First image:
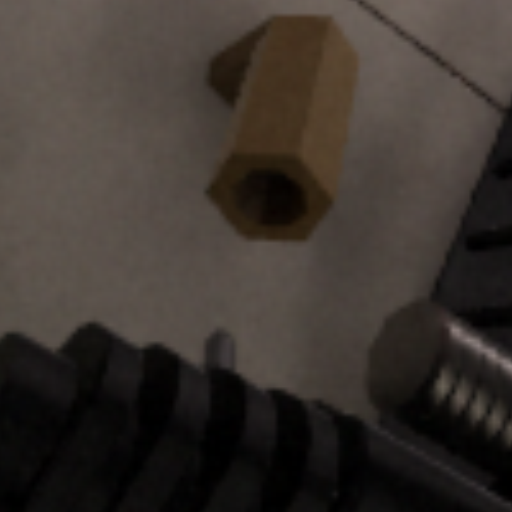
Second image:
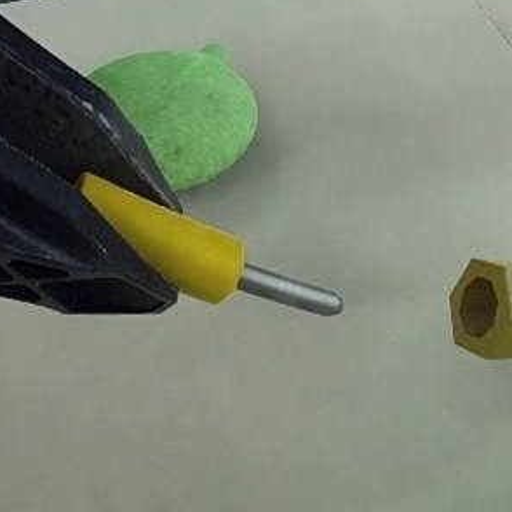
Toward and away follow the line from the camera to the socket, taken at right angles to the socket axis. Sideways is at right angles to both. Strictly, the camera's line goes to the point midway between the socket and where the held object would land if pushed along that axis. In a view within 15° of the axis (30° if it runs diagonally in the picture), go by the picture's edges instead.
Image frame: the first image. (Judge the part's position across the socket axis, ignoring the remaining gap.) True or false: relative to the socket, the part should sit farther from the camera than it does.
False
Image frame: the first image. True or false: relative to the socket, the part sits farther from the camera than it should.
True
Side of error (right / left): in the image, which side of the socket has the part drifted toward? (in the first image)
Left
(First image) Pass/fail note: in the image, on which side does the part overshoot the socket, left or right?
Left
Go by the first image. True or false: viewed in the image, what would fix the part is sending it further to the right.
True
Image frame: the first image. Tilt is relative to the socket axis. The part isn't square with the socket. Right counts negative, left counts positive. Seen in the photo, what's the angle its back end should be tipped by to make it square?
6.3°
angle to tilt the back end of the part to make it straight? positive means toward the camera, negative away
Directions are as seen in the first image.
-12.5°
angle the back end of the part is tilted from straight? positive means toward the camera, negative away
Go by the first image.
+12.5°
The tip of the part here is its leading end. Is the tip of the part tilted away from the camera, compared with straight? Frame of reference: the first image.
Yes
